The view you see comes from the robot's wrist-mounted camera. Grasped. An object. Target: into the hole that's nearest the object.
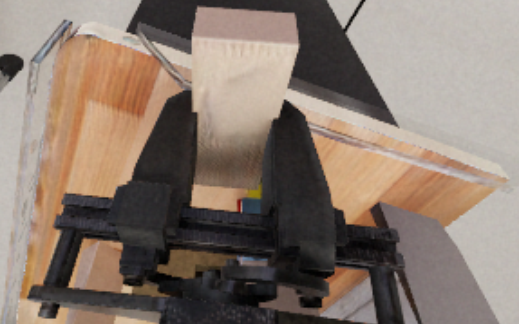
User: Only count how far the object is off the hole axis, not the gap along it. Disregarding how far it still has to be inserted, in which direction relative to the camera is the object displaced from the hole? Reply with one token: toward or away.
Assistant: away
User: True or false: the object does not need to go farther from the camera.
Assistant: True
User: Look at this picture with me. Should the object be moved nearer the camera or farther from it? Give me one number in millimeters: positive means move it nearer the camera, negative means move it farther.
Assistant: +22 mm
